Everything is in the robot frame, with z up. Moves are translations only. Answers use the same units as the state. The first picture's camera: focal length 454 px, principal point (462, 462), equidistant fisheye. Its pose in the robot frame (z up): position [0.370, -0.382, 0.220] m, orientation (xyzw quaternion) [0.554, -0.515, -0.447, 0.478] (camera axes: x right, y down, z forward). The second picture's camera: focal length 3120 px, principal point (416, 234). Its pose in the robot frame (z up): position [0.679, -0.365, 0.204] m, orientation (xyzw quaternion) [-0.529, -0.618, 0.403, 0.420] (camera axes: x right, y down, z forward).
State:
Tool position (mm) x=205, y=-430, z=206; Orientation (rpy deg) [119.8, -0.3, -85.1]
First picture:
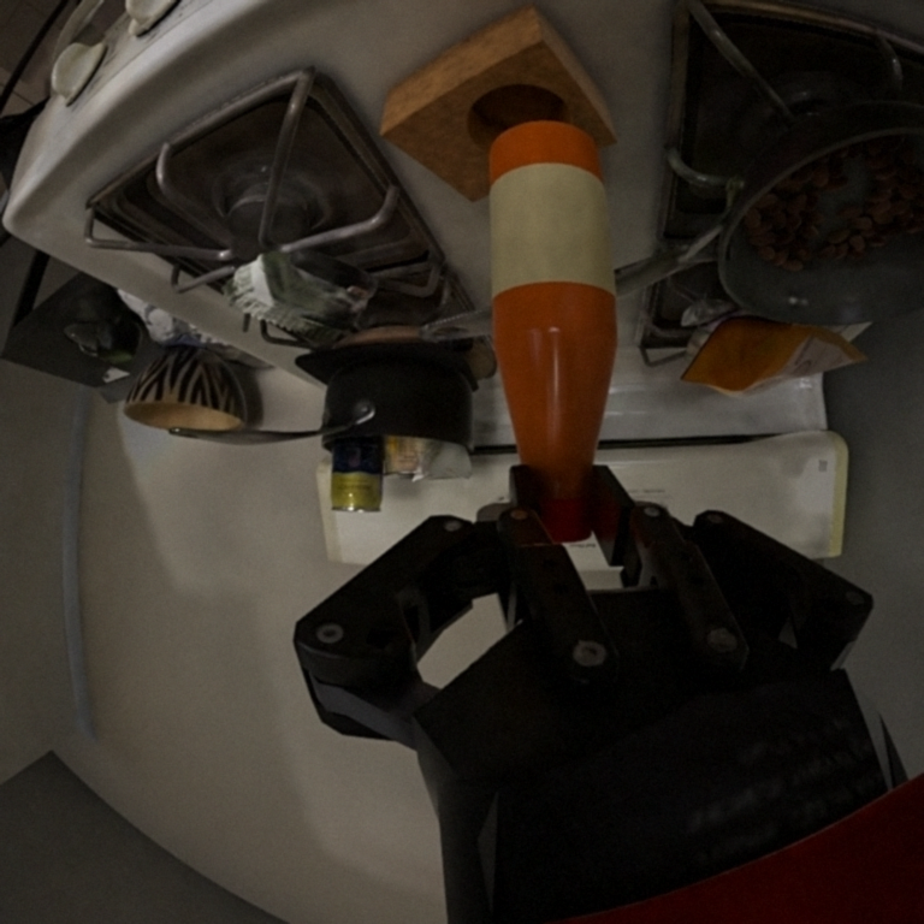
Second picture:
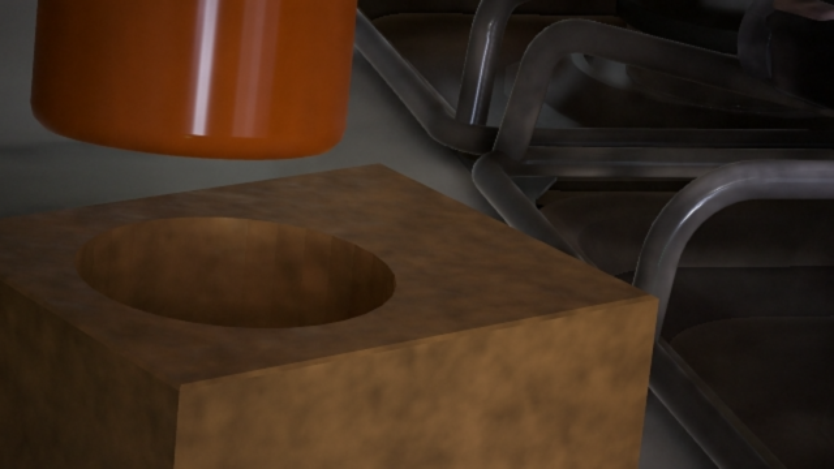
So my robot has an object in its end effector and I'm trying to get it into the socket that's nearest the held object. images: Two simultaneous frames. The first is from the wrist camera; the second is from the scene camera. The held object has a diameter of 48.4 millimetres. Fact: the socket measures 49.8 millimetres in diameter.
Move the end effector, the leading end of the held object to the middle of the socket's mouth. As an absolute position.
x=202, y=-421, z=185
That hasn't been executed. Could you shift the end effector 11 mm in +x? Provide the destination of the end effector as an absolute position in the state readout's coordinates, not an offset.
x=216, y=-430, z=206
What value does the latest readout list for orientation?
[119.8, -0.3, -85.1]
